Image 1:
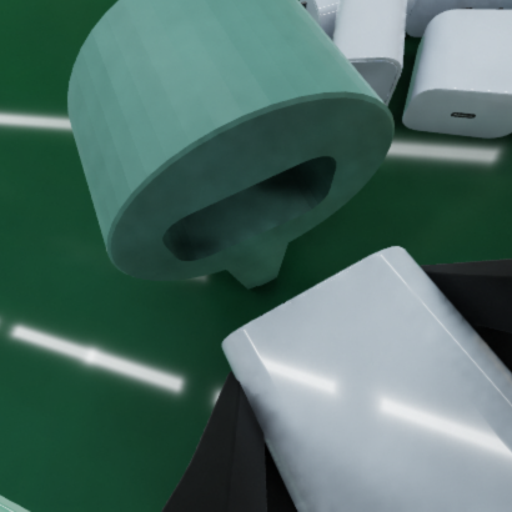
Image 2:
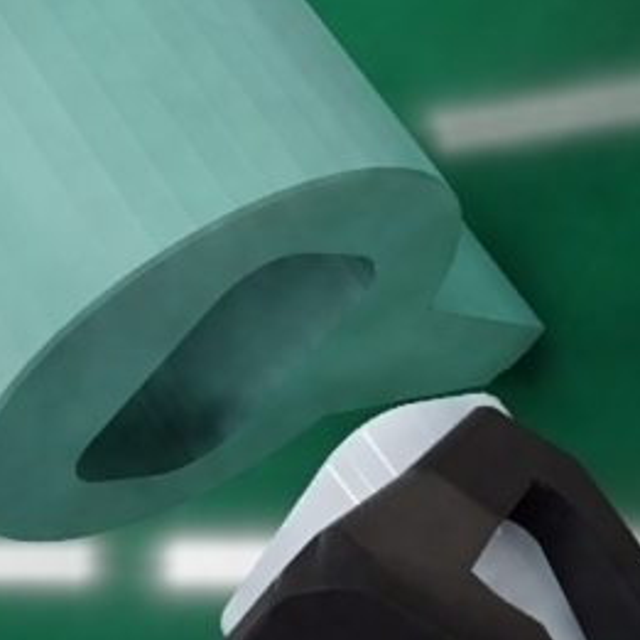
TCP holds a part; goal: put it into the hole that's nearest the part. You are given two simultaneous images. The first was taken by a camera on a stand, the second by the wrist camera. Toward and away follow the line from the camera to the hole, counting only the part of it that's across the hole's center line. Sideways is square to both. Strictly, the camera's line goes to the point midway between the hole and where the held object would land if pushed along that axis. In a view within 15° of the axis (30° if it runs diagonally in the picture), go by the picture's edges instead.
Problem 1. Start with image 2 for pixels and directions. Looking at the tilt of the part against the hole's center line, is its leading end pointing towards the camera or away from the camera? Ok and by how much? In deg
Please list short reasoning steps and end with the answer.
If it were straight, the part would be seen about 74° from end-on
It's seen about 68° from end-on
Its tail end leans 74 - 68 = 6° towards the camera, so its leading end points away from the camera
Final answer: away, 6 degrees
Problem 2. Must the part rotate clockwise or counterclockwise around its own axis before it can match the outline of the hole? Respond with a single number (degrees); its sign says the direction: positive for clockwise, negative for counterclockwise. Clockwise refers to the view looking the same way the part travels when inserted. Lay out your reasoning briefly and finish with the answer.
Across its leading end, its midline runs from (278, 620) to (442, 393)
Matched to the hole, that would run from (255, 624) to (464, 392)
So it's rolled about 11° counterclockwise
Final answer: 11
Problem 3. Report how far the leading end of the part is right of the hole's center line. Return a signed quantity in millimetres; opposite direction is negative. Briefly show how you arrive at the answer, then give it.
Leading end at (355, 513), hole at (226, 371)
Gap along the axis ≈ 24.6 mm
Pushed straight in, it lands at (248, 355)
Its miss has a component of 27.2 px right
Scale that way ≈ 8.01 px/mm
Offset = 27.2 / 8.01 = 3.4 mm
Final answer: 3.4
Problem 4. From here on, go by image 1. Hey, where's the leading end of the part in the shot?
(308, 302)
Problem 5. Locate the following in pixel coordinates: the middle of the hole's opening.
(249, 216)
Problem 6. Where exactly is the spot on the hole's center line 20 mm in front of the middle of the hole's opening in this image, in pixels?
(286, 288)
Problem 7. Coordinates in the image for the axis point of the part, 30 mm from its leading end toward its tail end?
(400, 447)
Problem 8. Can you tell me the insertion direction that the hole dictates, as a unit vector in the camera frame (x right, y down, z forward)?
[-0.33, -0.85, 0.41]
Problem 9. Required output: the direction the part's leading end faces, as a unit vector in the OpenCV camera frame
[-0.37, -0.79, 0.49]
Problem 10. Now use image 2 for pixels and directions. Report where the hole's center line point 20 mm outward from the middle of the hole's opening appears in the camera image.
(311, 499)
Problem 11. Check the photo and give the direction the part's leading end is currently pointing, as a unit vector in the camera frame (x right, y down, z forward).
[-0.52, -0.70, 0.48]
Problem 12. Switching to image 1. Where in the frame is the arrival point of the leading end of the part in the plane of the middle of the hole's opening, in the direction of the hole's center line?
(261, 213)
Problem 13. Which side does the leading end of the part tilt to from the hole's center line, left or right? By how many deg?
left, 5 degrees
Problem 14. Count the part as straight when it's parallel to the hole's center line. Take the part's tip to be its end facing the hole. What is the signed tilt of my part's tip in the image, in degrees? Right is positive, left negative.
-5°
